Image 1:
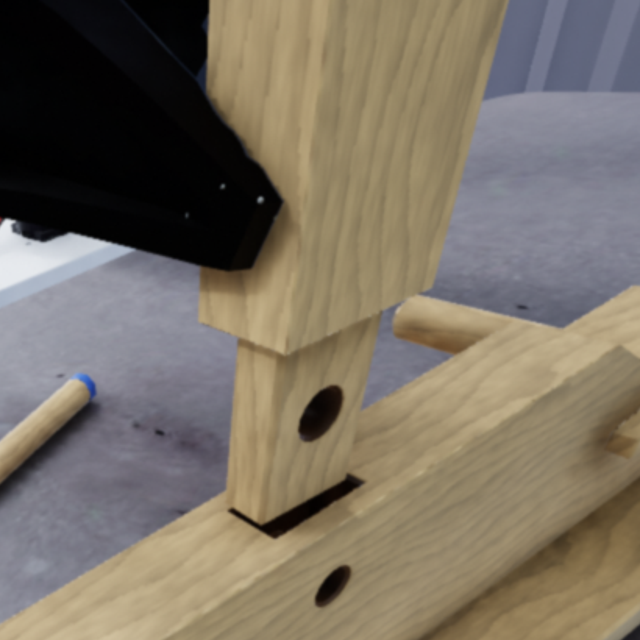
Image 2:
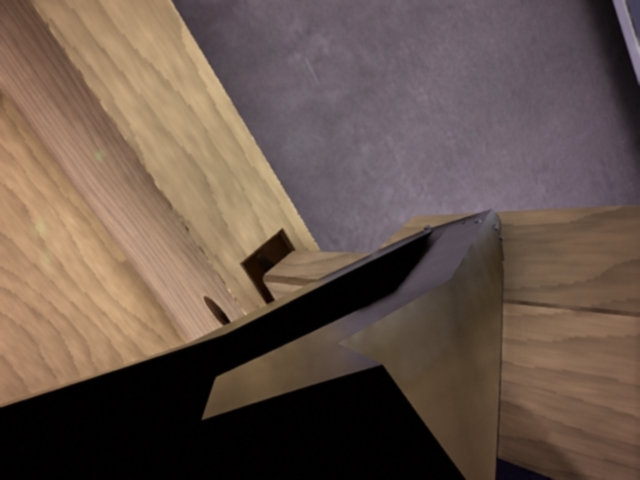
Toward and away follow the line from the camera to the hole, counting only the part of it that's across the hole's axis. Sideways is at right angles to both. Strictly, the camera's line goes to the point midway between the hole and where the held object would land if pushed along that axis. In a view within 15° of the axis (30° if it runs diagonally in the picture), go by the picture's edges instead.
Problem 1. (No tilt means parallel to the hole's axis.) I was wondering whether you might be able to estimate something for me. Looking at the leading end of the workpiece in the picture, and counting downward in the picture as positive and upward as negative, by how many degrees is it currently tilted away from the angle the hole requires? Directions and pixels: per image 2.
+2°
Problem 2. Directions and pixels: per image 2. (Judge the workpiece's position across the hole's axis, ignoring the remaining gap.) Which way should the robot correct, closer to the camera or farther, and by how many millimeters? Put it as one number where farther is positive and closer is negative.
-2 mm
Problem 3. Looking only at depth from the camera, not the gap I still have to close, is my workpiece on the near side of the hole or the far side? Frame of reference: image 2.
It's on the far side.
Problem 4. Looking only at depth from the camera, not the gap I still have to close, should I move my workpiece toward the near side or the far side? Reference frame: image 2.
Toward the near side.
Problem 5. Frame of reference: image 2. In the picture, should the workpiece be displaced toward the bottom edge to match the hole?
No
